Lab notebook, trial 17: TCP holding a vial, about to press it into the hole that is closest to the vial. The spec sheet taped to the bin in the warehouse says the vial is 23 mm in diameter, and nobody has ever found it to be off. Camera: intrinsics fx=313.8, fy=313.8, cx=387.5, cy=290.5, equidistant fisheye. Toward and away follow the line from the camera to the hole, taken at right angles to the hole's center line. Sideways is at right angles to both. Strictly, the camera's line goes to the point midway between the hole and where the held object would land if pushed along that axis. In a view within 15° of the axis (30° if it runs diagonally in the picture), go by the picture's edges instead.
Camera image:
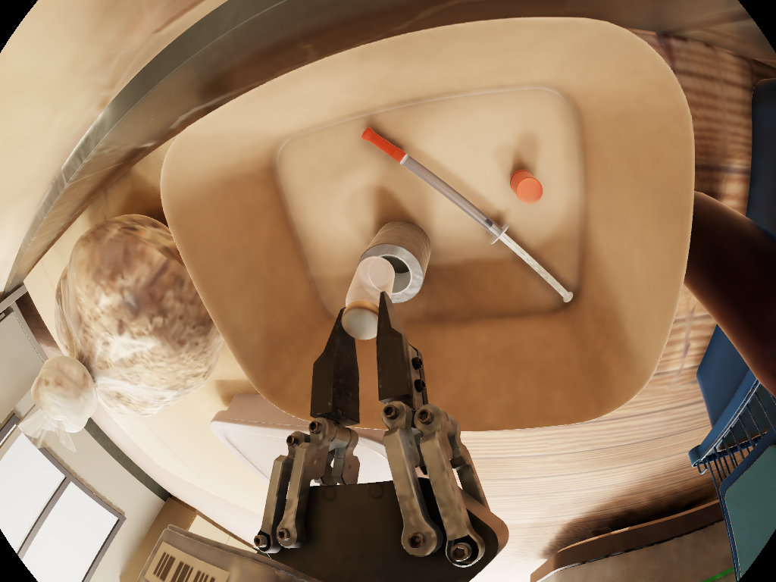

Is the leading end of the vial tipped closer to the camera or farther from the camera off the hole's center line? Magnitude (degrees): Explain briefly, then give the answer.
Leading end at [376, 272]
50 mm back along its center line: [361, 322]
If it were straight, that would be at [349, 321]
The difference has a component of 3.9 px closer to the camera
At about 1.55 px/mm, that's 3.9 / 1.55 = 2.5 mm
Its rear end leans asin(2.5 / 50) = 3° that way, so its leading end points farther from the camera
Answer: 3° farther

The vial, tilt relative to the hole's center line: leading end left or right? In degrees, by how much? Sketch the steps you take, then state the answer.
Leading end at [376, 272]
50 mm back along its center line: [361, 322]
If it were straight, that would be at [349, 321]
The difference has a component of 11.8 px right
At about 2.09 px/mm, that's 11.8 / 2.09 = 5.6 mm
Its rear end leans asin(5.6 / 50) = 6° that way, so its leading end points left
Answer: 6° left
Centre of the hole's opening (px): [389, 275]
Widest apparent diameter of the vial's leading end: 37 px
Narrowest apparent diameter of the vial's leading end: 32 px
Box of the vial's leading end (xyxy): [357, 255, 394, 288]
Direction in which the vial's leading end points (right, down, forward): [0.10, -0.53, 0.84]
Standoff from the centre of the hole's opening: 2.8 mm
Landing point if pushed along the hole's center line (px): [377, 270]
